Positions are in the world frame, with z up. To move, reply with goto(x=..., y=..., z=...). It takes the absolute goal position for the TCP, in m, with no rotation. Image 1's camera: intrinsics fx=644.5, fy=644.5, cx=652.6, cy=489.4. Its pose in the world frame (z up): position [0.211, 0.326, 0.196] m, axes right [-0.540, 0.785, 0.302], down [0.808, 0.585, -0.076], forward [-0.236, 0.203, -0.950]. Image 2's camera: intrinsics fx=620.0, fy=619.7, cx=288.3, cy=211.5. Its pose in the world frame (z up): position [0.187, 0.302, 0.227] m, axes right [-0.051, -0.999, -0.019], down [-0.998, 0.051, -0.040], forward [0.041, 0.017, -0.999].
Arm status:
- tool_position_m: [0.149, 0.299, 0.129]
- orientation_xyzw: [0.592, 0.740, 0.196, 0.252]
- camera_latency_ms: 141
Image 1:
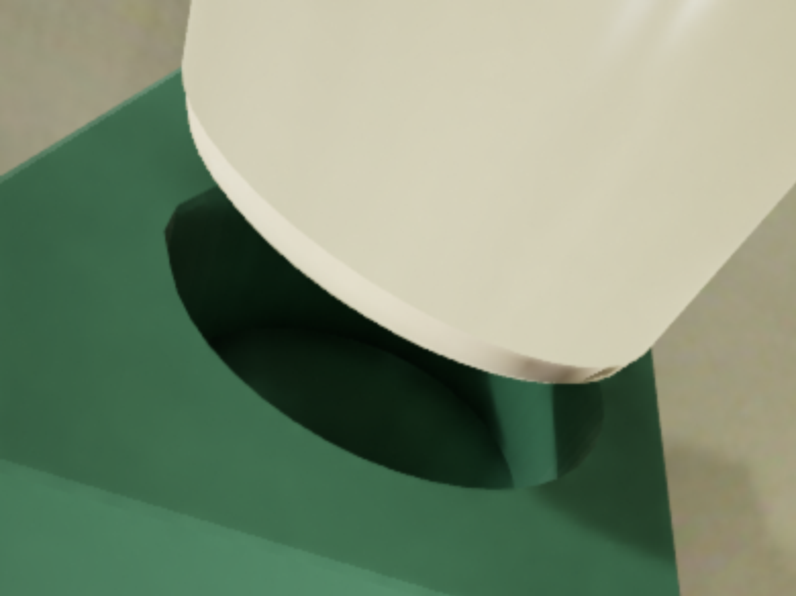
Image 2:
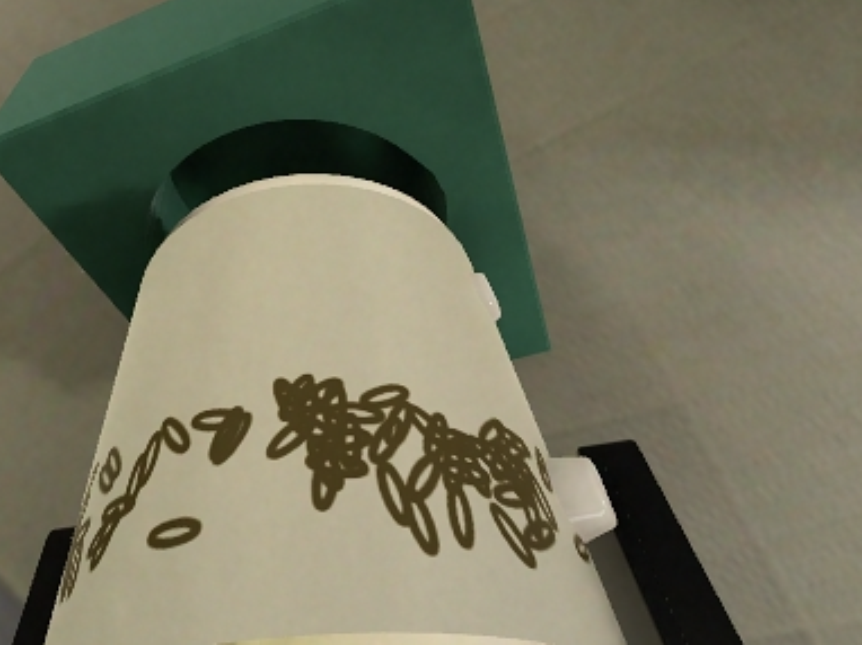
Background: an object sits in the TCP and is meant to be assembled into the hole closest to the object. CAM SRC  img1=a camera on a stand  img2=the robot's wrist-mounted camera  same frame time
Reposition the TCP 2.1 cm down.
goto(x=0.149, y=0.299, z=0.108)
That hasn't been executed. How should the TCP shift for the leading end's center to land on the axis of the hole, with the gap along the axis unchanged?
goto(x=0.145, y=0.300, z=0.126)
